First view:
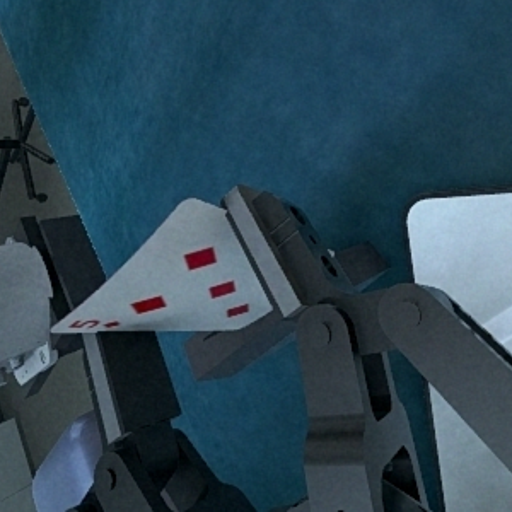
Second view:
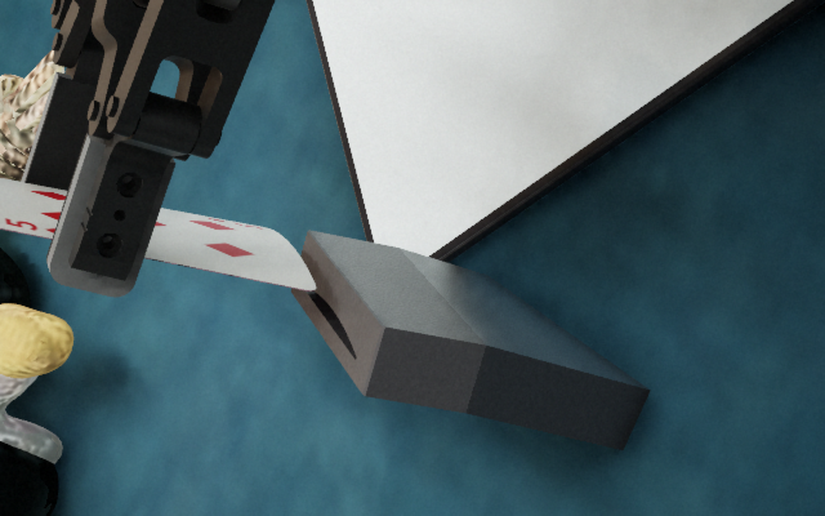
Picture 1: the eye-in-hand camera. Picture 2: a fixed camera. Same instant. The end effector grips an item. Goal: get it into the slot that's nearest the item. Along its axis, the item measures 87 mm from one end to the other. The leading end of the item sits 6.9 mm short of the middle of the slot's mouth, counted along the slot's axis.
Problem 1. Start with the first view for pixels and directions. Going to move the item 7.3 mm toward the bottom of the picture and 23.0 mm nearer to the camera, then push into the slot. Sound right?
No. That move goes the wrong way. Shift the item 7.3 mm toward the bottom of the picture and 23.0 mm further from the camera. Then push it straight in.
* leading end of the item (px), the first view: [286, 295]
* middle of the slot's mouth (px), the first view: [248, 308]
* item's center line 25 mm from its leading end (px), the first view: [252, 290]
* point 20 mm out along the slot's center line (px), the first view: [220, 306]
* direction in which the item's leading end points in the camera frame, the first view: [0.52, 0.31, 0.80]
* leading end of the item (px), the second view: [294, 254]
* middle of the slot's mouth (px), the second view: [330, 315]
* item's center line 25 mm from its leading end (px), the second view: [207, 238]
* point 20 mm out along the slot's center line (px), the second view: [258, 302]
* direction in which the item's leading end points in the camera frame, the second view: [0.92, 0.18, 0.36]
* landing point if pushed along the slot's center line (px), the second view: [318, 259]
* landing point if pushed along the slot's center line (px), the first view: [294, 296]
